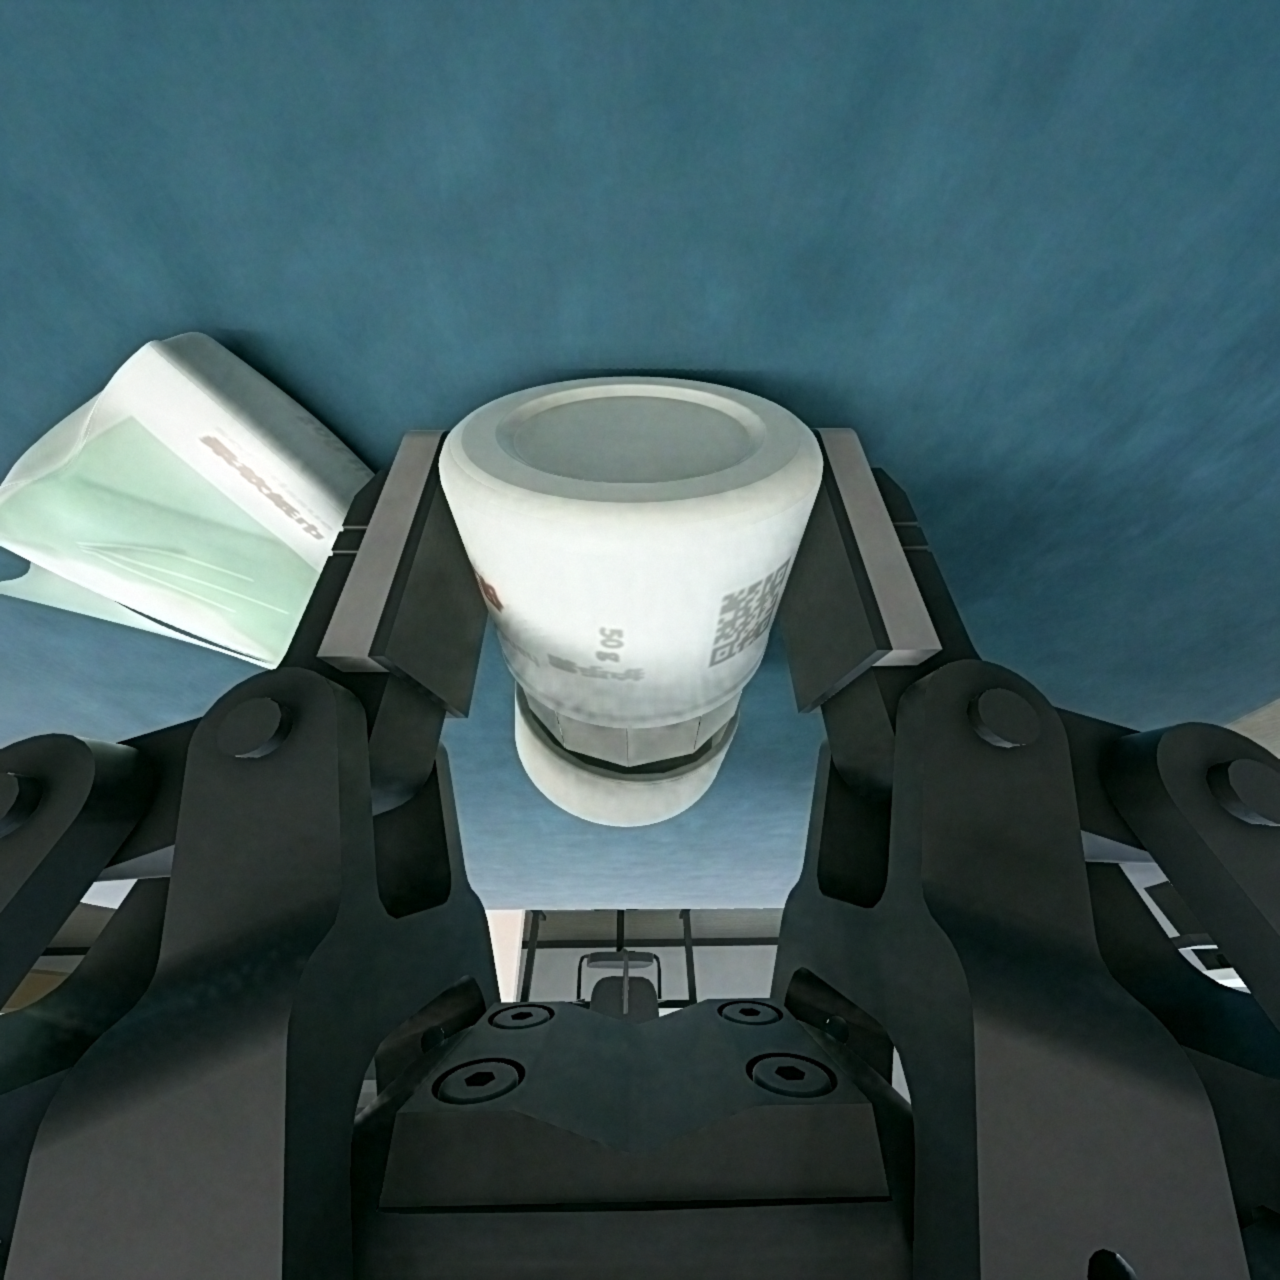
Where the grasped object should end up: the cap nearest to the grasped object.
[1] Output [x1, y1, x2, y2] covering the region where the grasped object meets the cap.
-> [340, 290, 910, 860]
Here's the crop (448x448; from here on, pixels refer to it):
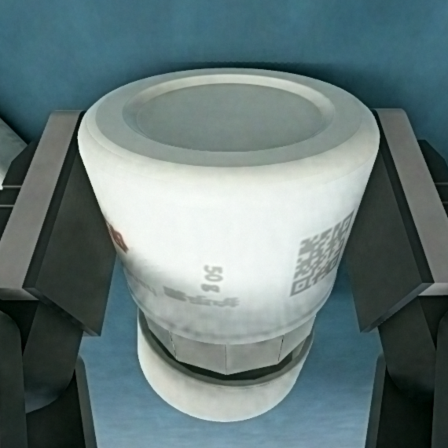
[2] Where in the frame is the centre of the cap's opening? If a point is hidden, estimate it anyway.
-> [229, 305]
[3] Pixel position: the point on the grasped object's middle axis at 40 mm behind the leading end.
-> [229, 156]
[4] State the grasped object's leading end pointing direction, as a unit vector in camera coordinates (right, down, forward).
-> [0.00, 0.68, 0.73]
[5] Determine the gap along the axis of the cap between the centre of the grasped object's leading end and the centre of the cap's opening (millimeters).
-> 6.7 mm
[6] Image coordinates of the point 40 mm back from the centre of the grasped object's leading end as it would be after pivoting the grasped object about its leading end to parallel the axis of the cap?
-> [261, 152]
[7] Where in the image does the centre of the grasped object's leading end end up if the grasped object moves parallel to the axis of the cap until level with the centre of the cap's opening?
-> [227, 310]
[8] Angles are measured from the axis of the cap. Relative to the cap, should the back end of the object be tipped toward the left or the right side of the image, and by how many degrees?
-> Toward the right side, 8.1 degrees
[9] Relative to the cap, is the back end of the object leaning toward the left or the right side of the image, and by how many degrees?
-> Toward the left side, 8.1 degrees
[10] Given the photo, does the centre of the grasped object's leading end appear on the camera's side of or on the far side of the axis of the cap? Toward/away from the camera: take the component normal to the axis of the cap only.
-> Camera's side
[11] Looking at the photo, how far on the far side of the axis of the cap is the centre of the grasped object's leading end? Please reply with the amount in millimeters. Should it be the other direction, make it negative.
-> -2.0
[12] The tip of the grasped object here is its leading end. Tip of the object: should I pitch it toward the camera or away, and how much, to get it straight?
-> Toward, 5.4°
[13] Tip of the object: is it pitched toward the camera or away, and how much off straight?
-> Away, 5.4°
